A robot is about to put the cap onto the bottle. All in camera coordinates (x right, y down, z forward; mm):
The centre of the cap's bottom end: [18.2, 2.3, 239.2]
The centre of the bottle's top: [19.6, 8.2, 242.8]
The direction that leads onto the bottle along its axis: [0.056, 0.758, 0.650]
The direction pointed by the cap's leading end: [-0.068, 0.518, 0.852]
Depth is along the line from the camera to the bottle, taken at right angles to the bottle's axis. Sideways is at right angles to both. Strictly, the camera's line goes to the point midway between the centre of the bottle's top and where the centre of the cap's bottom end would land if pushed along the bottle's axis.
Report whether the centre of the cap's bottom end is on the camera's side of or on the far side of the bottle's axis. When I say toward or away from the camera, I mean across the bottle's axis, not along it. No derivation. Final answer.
Far side

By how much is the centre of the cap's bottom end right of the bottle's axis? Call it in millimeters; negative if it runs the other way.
-1.1

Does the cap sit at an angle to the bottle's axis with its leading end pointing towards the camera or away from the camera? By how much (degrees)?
Away, 18 degrees

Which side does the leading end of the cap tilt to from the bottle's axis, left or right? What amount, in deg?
Left, 8 degrees
